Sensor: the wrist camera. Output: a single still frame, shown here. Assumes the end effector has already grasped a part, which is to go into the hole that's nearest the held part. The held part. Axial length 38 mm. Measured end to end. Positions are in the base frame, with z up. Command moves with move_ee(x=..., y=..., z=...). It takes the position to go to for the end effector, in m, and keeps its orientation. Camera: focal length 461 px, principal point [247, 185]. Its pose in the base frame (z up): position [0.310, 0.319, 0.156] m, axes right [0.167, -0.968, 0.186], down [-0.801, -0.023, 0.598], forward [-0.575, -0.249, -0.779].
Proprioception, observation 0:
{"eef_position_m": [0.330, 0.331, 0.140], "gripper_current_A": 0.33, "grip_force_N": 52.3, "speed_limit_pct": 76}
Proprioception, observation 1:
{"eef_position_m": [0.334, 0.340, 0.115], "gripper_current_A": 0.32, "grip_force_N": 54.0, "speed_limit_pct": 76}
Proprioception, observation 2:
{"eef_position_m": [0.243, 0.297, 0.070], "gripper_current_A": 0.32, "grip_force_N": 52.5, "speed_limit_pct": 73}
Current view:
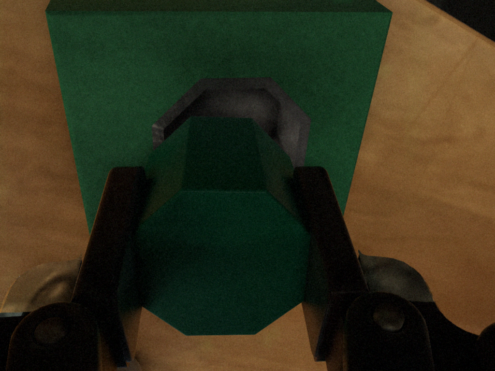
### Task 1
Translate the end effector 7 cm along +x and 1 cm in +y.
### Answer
move_ee(x=0.313, y=0.307, z=0.070)
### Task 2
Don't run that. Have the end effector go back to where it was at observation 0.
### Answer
move_ee(x=0.330, y=0.331, z=0.140)
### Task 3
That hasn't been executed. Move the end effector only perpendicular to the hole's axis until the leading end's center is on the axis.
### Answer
move_ee(x=0.246, y=0.292, z=0.070)
